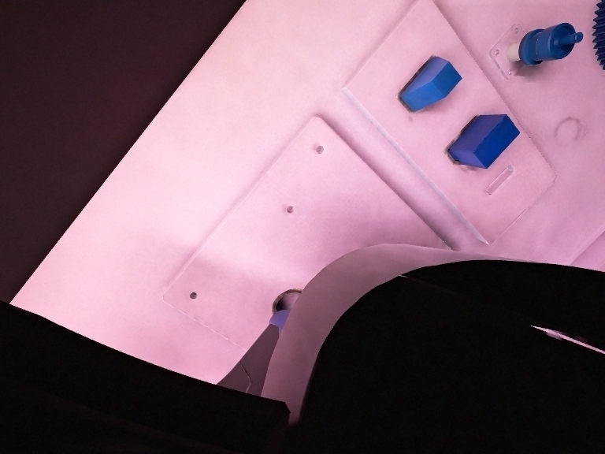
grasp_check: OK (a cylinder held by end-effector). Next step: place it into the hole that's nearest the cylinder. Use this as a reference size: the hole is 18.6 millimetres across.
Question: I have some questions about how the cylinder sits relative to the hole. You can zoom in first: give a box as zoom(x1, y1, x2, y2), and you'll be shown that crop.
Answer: zoom(240, 280, 340, 380)
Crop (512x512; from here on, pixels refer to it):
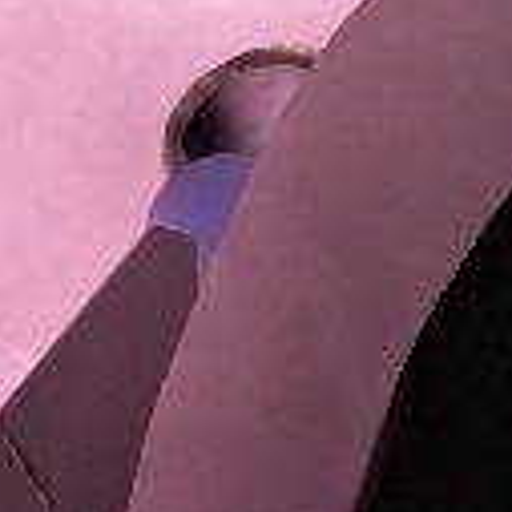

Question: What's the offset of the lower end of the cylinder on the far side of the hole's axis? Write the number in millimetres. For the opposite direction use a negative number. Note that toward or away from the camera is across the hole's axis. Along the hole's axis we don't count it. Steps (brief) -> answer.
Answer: Leading end at [226, 233], hole at [273, 147]
Gap along the axis ≈ 8.6 mm
Pushed straight in, it lands at [214, 183]
Its miss has a component of 17.3 px farther from the camera
Scale that way ≈ 8.57 px/mm
Offset = 17.3 / 8.57 = 2.0 mm
=> 2.0

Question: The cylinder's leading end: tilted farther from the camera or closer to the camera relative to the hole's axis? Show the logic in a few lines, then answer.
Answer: Leading end at [226, 233]
10 mm back along its center line: [235, 269]
If it were straight, that would be at [242, 298]
The difference has a component of 27.2 px closer to the camera
At about 9.32 px/mm, that's 27.2 / 9.32 = 2.9 mm
Its rear end leans asin(2.9 / 10) = 17° that way, so its leading end points farther from the camera
=> Farther

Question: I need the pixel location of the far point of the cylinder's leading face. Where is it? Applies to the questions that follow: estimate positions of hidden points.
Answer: [248, 311]

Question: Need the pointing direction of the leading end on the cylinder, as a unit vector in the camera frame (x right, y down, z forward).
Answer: [-0.13, -0.02, 0.99]

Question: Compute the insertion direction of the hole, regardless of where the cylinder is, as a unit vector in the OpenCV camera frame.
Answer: [-0.19, -0.31, 0.93]

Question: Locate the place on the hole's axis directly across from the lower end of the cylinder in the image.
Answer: [287, 196]
